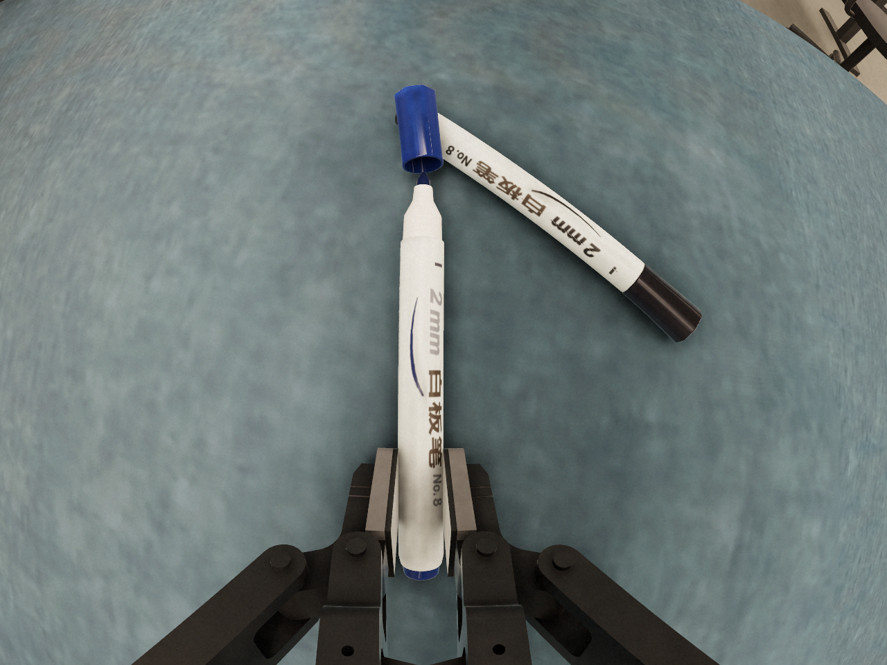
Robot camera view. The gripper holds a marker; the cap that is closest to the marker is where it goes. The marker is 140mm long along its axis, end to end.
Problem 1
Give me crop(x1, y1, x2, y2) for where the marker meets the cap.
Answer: crop(360, 120, 480, 240)
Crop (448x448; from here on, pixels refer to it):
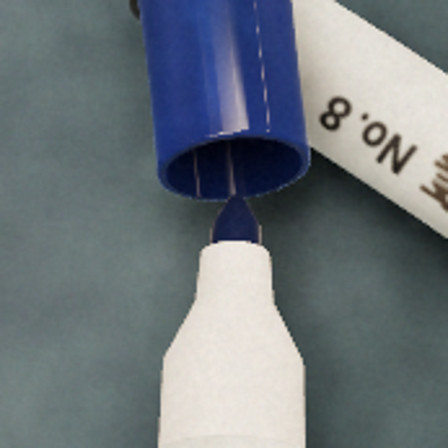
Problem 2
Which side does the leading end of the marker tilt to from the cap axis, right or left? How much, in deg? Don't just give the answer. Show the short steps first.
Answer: Leading end at [236, 198]
20 mm back along its center line: [232, 394]
If it were straight, that would be at [259, 394]
The difference has a component of 26.3 px left
At about 11.02 px/mm, that's 26.3 / 11.02 = 2.4 mm
Its rear end leans asin(2.4 / 20) = 7° that way, so its leading end points right
So: Right, 7 deg
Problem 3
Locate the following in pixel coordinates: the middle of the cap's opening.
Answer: [234, 169]
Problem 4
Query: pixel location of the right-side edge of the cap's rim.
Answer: [302, 161]
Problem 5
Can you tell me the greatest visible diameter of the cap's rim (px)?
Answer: 137 px
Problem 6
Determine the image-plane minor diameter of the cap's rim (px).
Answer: 59 px
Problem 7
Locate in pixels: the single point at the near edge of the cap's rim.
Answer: [230, 138]
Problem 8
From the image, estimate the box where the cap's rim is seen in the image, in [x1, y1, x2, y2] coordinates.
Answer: [165, 137, 302, 198]
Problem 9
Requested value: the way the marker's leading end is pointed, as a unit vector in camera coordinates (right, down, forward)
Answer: [0.00, -1.00, 0.08]
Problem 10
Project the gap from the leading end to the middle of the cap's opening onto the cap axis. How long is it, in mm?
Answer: 3.0 mm
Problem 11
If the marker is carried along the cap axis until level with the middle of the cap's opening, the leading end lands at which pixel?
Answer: [233, 170]
